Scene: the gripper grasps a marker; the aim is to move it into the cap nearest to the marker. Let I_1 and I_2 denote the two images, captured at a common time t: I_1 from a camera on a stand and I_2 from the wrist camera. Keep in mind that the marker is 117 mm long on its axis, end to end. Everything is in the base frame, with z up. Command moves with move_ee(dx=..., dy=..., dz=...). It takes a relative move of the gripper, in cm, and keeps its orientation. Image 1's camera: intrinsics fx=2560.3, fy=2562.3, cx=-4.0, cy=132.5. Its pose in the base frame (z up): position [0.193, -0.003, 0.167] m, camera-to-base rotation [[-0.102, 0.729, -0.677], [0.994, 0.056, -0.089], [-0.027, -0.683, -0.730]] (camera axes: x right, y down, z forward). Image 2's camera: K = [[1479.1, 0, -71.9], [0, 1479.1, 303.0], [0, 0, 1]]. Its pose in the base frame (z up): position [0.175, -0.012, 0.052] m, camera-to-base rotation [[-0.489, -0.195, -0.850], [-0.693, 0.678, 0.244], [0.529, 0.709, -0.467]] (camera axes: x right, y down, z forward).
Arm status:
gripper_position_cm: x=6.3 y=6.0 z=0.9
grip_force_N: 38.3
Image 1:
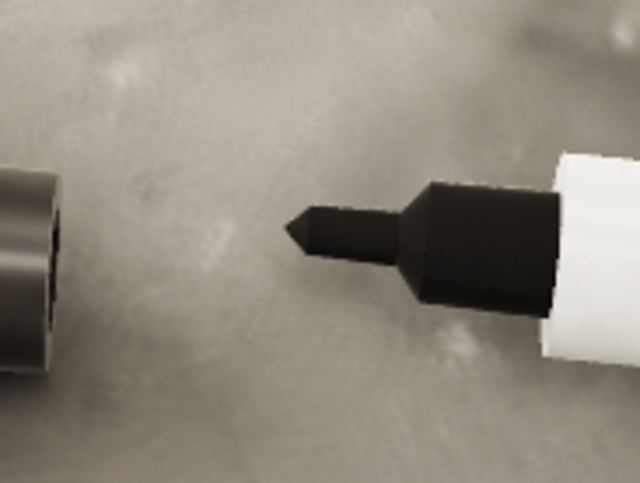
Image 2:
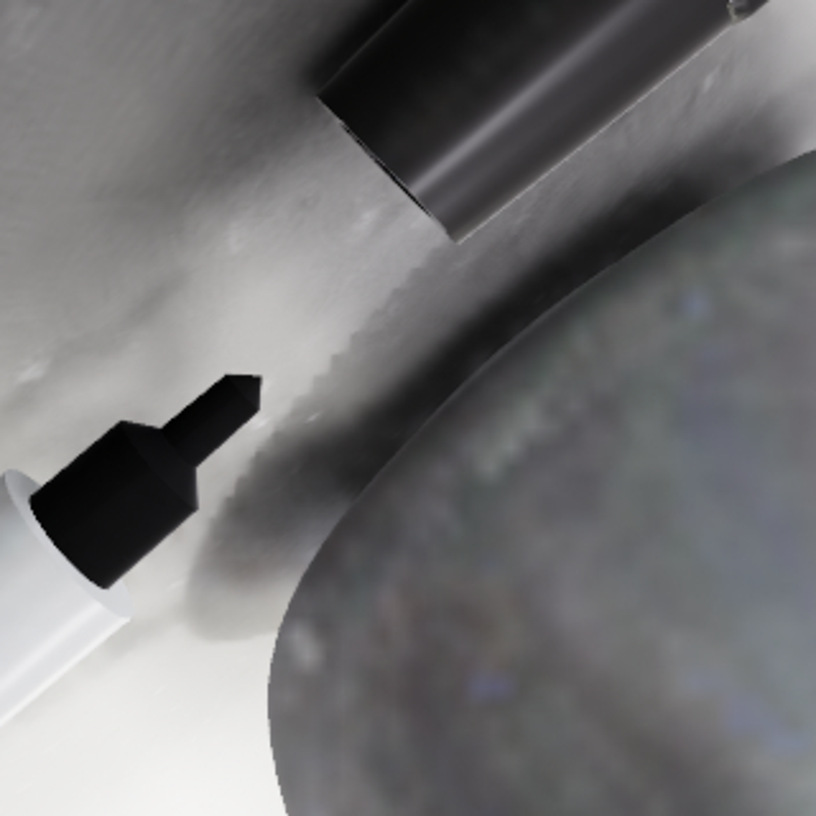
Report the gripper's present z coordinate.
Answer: 0.9
